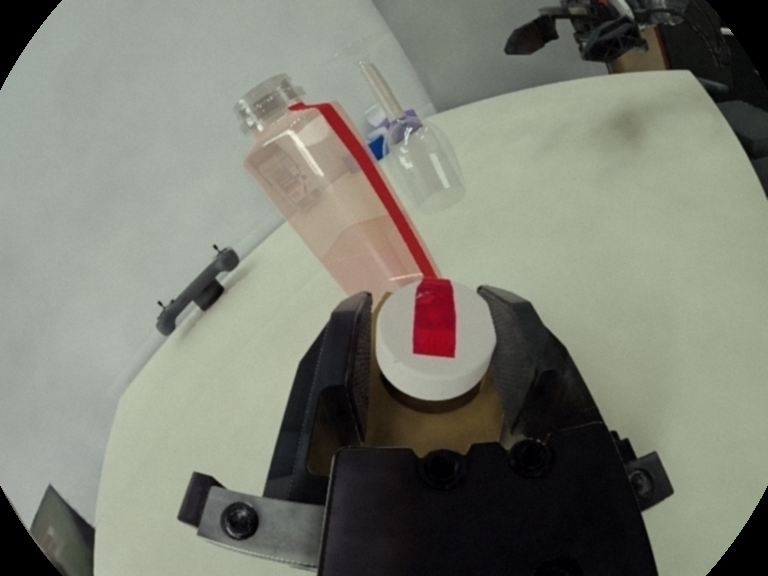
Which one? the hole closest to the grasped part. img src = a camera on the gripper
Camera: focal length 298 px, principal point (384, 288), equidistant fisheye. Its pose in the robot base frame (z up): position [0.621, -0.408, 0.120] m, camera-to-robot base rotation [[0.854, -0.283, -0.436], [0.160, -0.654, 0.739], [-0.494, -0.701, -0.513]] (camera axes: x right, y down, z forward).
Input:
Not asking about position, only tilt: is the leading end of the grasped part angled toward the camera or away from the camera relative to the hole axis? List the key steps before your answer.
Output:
If it were straight, the grasped part would be seen about 38° from end-on
It's seen about 30° from end-on
Its rear end leans 38 - 30 = 8° toward the camera, so its leading end points away from the camera
So: away
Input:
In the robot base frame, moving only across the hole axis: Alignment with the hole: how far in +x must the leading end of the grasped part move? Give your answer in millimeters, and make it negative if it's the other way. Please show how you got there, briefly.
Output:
Move right ≈ 0.8 mm, along [0.88, -0.08, -0.47]
Move away from the camera ≈ 0.7 mm, along [0.07, 1.00, -0.04]
x: 0.8 × 0.88 + 0.7 × 0.07 = 0.8 mm
So: 0.8
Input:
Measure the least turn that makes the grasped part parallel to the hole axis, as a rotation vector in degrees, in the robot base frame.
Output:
[-7, 0, 4]
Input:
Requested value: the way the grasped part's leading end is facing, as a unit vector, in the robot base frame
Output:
[-0.47, 0.13, -0.87]
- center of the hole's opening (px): (433, 364)
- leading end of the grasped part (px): (434, 345)
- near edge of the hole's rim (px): (424, 413)
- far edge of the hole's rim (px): (439, 324)
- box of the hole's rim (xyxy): [378, 324, 486, 413]
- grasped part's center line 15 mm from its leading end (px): (438, 321)
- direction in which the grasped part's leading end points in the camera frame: [0.06, 0.66, 0.75]
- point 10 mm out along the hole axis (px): (436, 348)
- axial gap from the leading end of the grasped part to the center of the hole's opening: 12.4 mm
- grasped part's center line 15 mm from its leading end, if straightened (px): (438, 316)
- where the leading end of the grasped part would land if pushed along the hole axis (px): (431, 365)
